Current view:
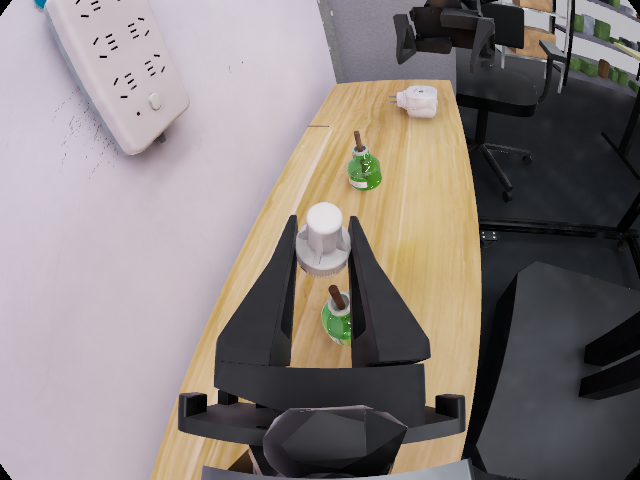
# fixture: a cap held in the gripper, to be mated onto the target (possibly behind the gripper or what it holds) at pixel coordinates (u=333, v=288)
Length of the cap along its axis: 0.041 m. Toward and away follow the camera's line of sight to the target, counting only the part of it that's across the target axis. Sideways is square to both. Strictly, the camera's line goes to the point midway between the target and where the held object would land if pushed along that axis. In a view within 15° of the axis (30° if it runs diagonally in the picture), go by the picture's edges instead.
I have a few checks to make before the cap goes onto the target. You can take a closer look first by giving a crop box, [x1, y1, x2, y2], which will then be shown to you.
[250, 200, 390, 340]
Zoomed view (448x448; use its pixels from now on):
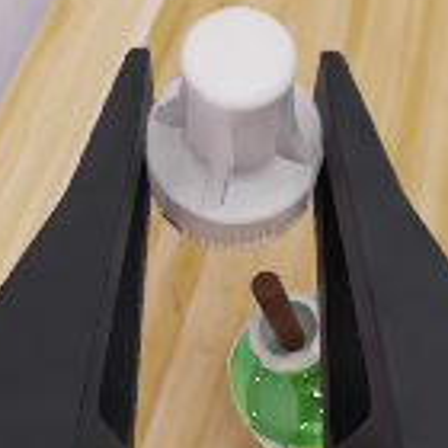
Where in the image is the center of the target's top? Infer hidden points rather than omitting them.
(265, 284)
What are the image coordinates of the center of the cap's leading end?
(232, 167)
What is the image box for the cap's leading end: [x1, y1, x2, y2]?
[147, 90, 318, 250]
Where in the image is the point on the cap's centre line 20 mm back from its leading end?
(235, 119)
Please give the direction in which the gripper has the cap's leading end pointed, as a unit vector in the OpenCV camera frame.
[-0.01, 0.40, 0.92]
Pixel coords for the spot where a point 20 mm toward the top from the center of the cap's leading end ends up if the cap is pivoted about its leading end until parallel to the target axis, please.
(200, 95)
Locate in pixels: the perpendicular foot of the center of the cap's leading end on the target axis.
(199, 148)
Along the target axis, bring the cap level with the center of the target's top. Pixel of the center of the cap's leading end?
(292, 300)
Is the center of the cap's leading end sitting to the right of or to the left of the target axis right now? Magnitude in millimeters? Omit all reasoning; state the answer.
4 mm right
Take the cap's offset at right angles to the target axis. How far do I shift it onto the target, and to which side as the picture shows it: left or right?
4 mm to the left
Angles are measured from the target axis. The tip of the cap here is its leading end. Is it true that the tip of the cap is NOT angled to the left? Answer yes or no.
no
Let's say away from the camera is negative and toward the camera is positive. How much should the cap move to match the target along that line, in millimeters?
-7 mm
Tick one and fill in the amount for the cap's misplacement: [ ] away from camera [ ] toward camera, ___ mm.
Toward camera, 7 mm
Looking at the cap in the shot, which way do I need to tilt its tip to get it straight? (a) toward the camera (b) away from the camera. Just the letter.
a
